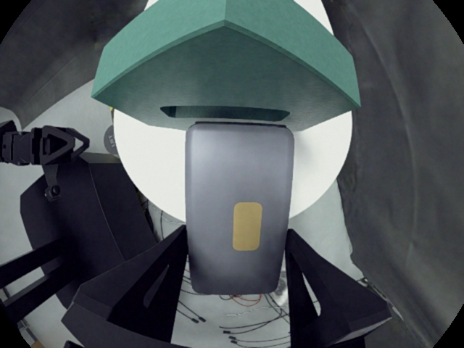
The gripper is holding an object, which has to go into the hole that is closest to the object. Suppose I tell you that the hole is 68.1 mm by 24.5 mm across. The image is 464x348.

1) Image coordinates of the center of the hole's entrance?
(224, 112)

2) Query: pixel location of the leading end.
(240, 123)

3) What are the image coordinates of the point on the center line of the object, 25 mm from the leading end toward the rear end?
(239, 165)

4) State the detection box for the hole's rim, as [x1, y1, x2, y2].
[156, 106, 293, 122]

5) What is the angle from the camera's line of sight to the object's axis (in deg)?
81.2°

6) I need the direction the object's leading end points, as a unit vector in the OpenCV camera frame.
[0.03, -0.99, -0.12]

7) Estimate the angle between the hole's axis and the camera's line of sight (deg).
74.0°

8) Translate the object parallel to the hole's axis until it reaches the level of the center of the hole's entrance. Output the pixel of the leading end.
(240, 118)

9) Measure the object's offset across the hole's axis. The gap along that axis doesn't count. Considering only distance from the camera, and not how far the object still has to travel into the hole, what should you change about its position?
Move it closer to the camera

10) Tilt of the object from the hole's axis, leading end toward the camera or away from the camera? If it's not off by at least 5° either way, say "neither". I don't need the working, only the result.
neither

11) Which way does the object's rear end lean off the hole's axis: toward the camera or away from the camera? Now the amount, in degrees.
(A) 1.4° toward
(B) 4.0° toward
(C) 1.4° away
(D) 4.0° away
D

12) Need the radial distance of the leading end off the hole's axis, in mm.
13.6 mm
